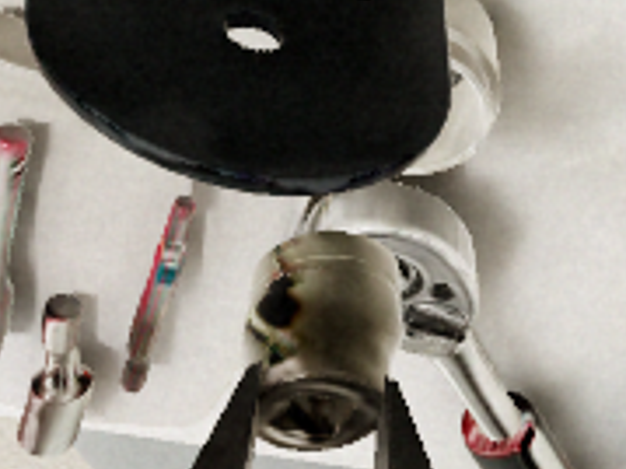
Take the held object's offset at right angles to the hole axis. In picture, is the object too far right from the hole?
No
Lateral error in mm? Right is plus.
-11.1 mm
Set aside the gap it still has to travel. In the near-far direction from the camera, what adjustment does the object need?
Move it nearer the camera.
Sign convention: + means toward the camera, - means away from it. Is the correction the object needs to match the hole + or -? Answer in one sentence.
The correction is +.
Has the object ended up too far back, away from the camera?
Yes
